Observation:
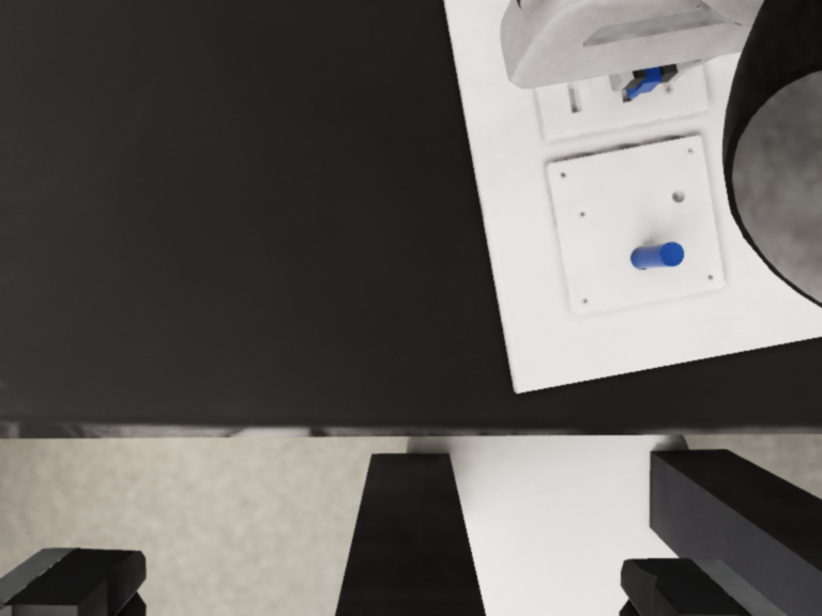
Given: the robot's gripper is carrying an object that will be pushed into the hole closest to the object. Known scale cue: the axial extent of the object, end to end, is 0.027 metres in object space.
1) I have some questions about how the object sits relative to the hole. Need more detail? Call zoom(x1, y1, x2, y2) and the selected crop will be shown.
zoom(570, 20, 680, 130)
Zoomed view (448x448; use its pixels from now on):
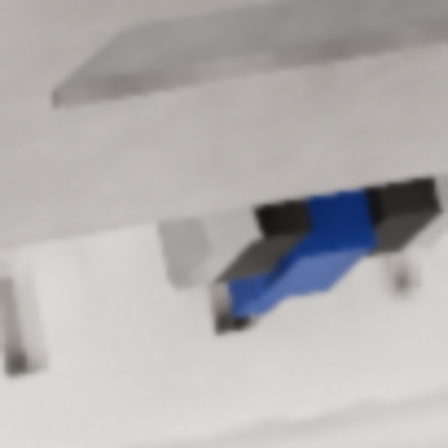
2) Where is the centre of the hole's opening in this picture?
[236, 274]
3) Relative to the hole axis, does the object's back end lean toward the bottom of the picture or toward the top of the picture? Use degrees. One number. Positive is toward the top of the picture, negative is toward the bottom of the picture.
4.3
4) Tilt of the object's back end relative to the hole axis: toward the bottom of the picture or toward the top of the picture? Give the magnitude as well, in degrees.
4.3° up
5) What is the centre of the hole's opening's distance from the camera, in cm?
41.1 cm
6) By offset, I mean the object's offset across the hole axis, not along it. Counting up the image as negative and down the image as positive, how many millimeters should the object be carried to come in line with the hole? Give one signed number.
-2.3 mm
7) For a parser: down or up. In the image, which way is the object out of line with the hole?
down
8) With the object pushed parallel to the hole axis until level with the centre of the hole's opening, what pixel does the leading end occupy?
[223, 288]
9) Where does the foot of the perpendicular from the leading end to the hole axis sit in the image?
[262, 251]
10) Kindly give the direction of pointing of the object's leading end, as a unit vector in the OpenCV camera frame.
[-0.01, 0.02, 1.00]
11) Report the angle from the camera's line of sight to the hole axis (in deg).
29.5
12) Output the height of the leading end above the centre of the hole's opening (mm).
10.0
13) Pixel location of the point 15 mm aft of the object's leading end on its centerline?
[291, 221]
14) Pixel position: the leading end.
[249, 265]
